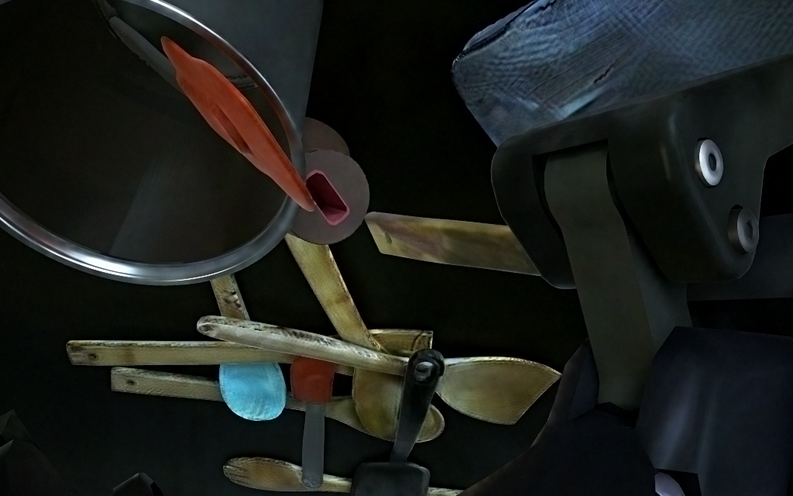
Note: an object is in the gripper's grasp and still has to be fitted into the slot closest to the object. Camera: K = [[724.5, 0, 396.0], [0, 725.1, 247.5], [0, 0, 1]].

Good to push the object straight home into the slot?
No. Swing the object's back end 5 degrees down in the image, pivoting on its leading end. Roll it 11 degrees counterclockwise, as seen from its back end. Shift the object 11 mm up in the image and 25 mm toward the camera. Then guide it straight in.
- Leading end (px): (375, 232)
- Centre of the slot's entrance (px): (325, 197)
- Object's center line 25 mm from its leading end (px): (395, 234)
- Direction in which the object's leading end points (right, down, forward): [-0.43, -0.07, 0.90]
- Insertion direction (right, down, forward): [-0.42, -0.15, 0.89]
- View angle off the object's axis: 24 degrees
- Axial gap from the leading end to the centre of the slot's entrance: 22 mm
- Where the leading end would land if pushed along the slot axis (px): (360, 227)
